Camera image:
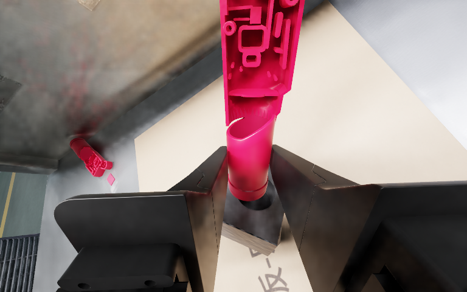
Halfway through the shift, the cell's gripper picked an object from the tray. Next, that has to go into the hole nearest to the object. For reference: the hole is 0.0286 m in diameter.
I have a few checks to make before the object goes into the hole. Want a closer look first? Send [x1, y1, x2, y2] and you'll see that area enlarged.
[130, 20, 340, 230]
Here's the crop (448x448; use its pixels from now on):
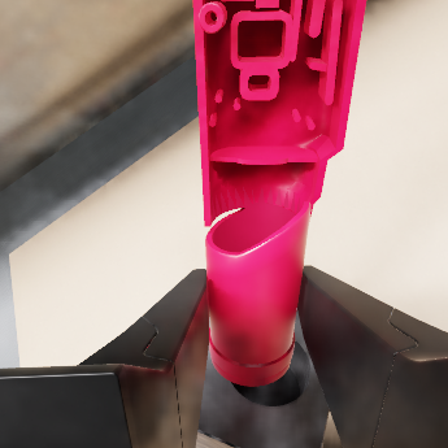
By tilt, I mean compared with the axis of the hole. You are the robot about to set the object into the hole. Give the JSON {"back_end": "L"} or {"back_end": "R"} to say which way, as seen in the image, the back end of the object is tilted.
{"back_end": "L"}
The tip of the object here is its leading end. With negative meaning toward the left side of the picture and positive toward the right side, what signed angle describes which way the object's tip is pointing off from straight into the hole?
+6°
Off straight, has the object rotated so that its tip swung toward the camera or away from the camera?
Toward the camera
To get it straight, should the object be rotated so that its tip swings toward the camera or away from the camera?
Away from the camera
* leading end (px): (250, 354)
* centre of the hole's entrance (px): (268, 364)
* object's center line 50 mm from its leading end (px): (256, 218)
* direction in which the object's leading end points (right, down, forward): [0.02, 0.81, 0.59]
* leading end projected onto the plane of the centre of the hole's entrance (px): (248, 363)
